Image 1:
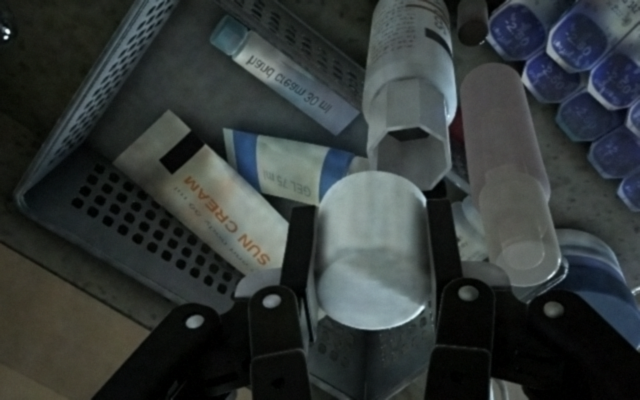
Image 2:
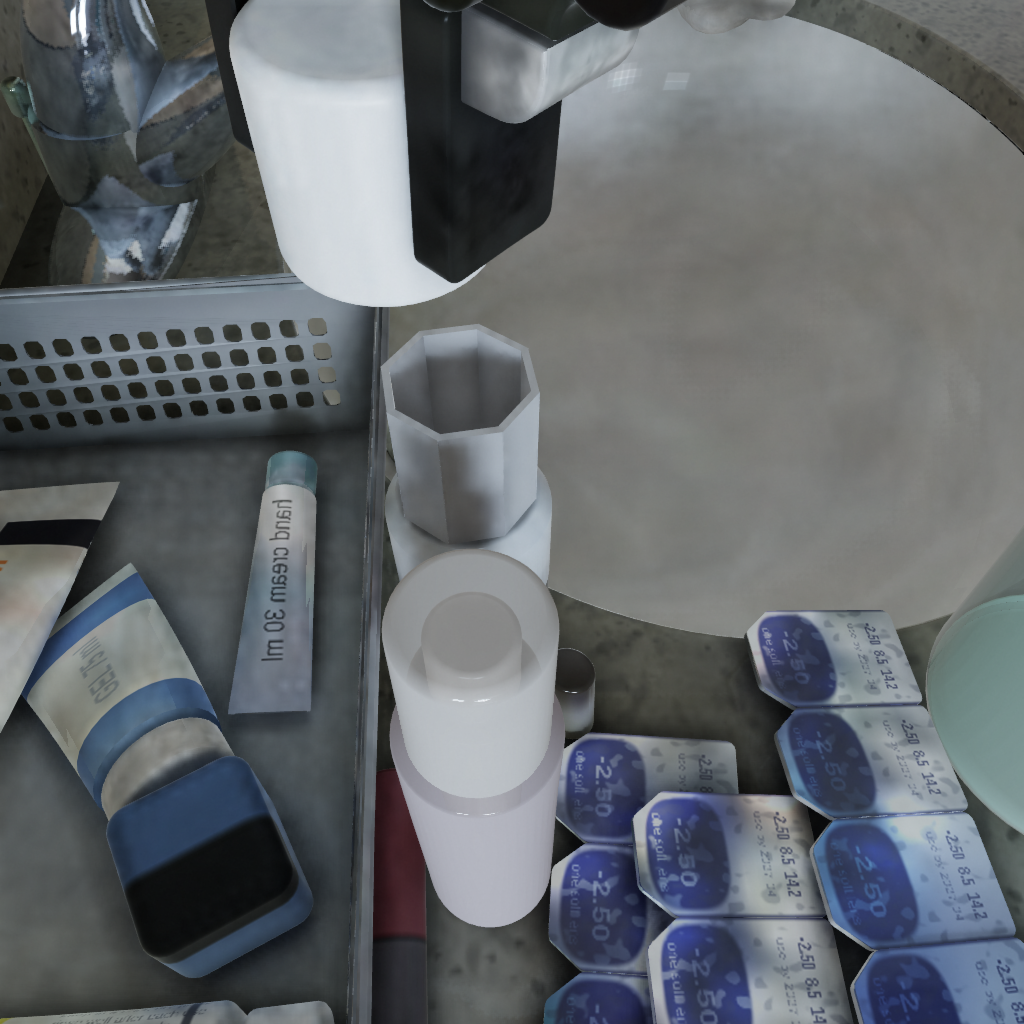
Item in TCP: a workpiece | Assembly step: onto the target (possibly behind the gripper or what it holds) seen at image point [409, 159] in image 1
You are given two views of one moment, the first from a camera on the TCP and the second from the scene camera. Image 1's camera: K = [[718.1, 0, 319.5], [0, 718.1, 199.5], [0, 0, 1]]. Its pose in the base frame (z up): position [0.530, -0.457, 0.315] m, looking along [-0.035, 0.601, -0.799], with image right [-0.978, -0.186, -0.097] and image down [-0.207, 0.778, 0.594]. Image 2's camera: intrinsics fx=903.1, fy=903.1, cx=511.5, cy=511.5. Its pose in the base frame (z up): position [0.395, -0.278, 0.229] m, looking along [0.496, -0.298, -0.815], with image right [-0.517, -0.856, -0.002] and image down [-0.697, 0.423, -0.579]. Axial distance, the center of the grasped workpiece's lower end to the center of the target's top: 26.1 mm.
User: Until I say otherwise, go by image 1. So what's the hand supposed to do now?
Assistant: Move the workpiece 10.8 mm right and 3.1 mm toward the camera. Then guide it straight on.
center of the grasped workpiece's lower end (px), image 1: (374, 213)
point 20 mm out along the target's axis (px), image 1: (409, 194)
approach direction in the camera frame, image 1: [0.10, -0.59, 0.80]
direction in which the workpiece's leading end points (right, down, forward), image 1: [0.08, -0.60, 0.79]
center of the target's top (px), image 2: (459, 379)
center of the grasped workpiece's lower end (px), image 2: (391, 237)
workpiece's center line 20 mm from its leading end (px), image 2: (375, 120)
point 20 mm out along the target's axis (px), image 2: (453, 291)
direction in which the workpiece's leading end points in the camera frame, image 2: [0.00, 0.56, 0.83]
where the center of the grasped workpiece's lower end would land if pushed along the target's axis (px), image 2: (407, 356)
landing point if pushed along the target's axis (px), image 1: (376, 166)

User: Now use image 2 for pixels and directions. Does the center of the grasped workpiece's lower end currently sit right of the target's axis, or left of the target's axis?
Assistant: left

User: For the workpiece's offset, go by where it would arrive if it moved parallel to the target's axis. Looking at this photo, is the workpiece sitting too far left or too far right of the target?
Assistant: It's sitting too far left.
